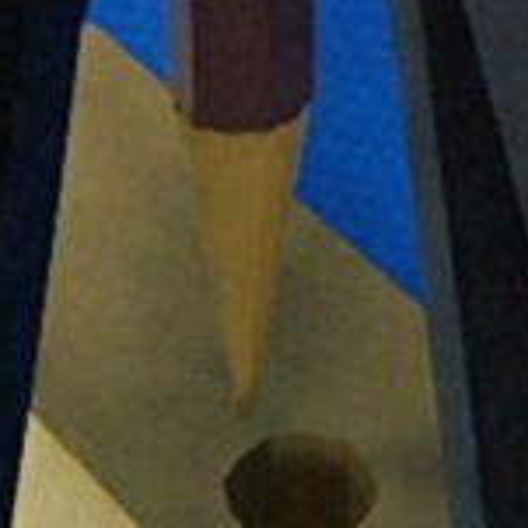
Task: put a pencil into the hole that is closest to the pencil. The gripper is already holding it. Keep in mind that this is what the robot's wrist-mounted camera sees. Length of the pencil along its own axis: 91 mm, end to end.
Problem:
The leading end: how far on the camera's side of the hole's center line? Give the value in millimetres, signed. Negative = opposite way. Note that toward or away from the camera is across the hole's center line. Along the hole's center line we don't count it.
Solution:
-2.2
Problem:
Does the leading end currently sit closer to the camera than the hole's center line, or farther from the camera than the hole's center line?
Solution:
farther
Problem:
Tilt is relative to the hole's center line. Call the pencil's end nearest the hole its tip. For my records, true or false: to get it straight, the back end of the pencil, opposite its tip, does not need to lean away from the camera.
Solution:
True
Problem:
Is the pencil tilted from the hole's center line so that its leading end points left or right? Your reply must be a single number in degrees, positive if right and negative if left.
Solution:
-0.3
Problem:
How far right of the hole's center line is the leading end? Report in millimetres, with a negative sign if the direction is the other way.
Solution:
-2.8
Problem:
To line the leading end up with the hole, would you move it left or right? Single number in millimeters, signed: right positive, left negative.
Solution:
2.8
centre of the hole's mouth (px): [300, 489]
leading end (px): [246, 418]
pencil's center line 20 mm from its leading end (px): [240, 94]
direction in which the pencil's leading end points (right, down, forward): [-0.01, 0.90, 0.43]
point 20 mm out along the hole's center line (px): [297, 191]
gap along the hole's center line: 2.9 mm
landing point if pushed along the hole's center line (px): [247, 458]
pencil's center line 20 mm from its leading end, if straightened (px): [238, 116]
